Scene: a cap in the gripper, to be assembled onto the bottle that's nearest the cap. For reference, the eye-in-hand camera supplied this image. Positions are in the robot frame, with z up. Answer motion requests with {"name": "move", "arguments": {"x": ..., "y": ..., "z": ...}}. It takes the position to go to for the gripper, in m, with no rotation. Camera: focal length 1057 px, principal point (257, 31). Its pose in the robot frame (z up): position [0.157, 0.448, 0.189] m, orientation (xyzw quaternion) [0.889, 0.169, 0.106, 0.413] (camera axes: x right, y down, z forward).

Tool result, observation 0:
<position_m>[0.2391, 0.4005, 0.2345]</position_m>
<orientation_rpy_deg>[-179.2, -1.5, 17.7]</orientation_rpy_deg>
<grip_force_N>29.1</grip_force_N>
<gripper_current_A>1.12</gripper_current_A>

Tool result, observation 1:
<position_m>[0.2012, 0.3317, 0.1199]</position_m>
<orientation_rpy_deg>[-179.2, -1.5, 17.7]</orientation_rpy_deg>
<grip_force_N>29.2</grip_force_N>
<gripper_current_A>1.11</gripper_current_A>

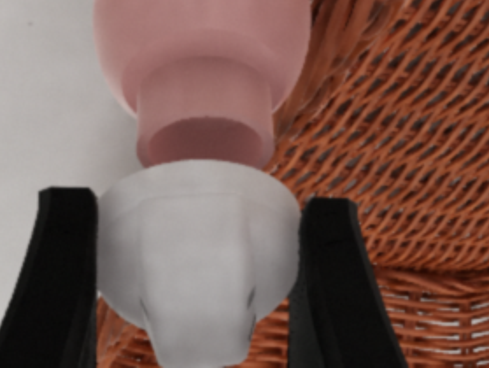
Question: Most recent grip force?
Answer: 29.2 N
